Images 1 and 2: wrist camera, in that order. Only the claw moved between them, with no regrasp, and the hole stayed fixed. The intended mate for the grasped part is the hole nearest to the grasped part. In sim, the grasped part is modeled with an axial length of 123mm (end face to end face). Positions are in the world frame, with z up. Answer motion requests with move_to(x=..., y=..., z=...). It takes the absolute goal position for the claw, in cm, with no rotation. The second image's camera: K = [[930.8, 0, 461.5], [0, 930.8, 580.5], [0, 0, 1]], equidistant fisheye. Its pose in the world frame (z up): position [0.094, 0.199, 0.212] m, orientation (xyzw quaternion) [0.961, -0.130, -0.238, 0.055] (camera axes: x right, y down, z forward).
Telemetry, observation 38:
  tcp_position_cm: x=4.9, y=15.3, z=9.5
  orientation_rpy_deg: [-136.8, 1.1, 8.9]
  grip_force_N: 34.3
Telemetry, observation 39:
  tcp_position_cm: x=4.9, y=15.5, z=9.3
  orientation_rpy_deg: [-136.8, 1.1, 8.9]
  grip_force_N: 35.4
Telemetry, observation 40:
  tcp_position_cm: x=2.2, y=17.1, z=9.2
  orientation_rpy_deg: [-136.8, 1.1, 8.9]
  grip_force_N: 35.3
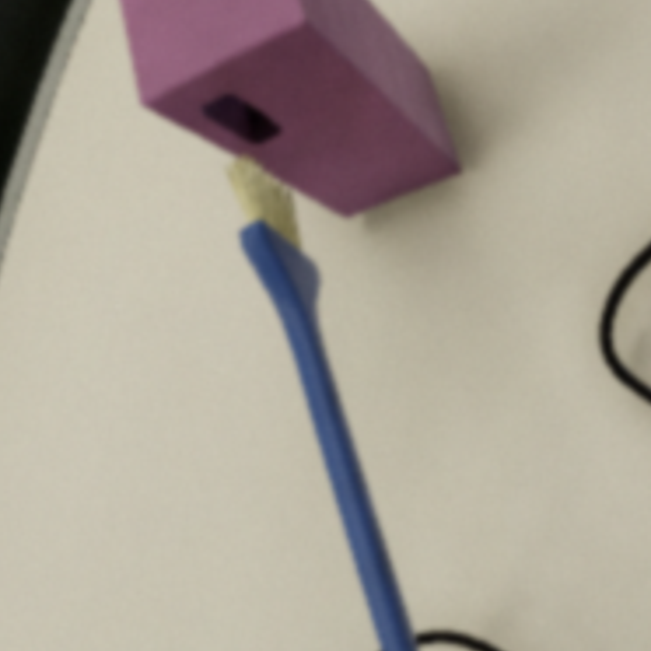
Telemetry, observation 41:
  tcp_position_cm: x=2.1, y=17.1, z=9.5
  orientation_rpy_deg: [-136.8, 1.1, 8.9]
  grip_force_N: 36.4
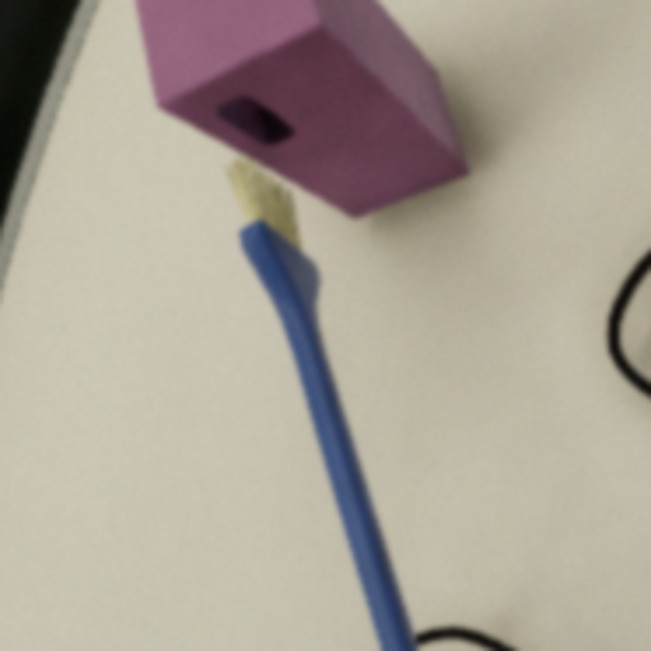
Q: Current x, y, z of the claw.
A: x=2.1, y=17.1, z=9.5
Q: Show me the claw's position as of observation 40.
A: x=2.2, y=17.1, z=9.2
